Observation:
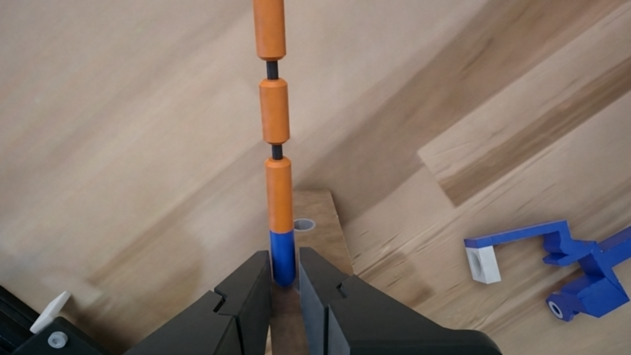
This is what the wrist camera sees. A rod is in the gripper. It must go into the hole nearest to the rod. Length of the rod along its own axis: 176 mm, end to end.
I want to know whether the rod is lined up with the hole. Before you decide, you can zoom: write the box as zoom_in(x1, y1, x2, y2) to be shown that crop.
zoom_in(210, 210, 350, 350)
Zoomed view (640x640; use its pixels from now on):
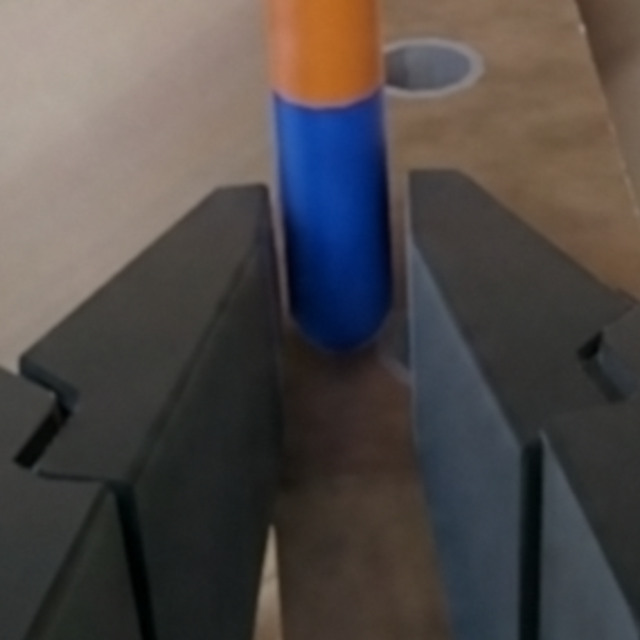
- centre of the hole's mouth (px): (455, 342)
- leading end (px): (343, 340)
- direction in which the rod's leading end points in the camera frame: [0.02, 0.90, 0.44]
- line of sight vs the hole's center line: 54°
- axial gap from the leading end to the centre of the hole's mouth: 0.8 mm
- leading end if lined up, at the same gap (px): (455, 333)
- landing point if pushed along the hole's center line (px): (344, 349)
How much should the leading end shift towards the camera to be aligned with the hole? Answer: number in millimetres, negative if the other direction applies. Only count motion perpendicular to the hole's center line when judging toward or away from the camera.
-0.1
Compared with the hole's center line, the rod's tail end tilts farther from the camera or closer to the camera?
closer
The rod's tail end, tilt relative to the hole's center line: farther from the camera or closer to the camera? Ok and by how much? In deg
4° closer
